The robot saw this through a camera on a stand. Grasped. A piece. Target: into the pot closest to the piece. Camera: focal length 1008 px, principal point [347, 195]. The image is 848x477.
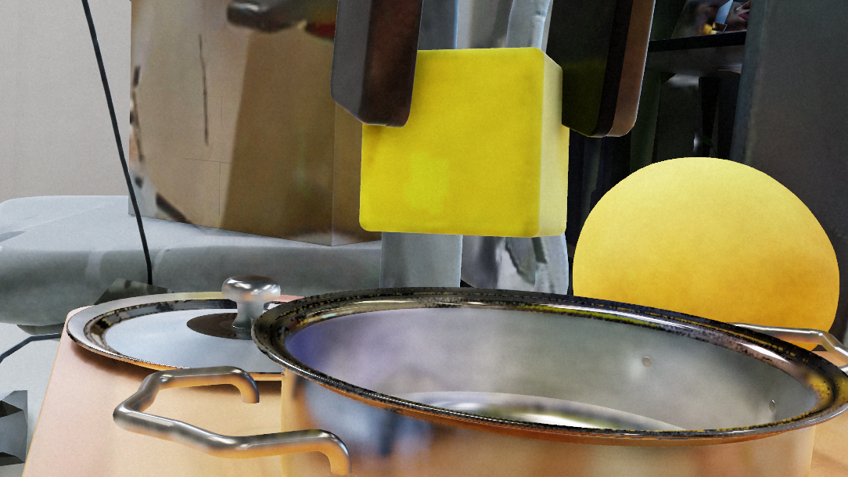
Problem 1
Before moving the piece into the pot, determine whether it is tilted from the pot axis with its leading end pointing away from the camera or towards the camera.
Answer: Towards

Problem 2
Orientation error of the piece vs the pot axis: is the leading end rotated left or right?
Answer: Right

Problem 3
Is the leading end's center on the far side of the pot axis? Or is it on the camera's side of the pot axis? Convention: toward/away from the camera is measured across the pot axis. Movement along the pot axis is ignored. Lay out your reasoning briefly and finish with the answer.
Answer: Leading end at [466, 233], pot at [538, 340]
Gap along the axis ≈ 18.7 mm
Pushed straight in, it lands at [459, 341]
Its miss has a component of 8.9 px towards the camera
Scale that way ≈ 1.26 px/mm
Offset = 8.9 / 1.26 = 7.1 mm
Final answer: Camera's side

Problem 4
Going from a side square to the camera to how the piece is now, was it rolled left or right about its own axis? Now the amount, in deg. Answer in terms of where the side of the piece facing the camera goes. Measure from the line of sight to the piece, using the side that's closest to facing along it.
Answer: Left, 14 deg
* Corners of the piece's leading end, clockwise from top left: [356, 230], [410, 229], [567, 235], [536, 238]
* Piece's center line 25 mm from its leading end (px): [471, 86]
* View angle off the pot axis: 78 deg
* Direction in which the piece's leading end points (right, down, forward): [-0.03, 1.00, -0.01]
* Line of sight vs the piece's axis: 89 deg
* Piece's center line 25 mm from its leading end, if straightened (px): [477, 85]
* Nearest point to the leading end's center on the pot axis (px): [546, 234]
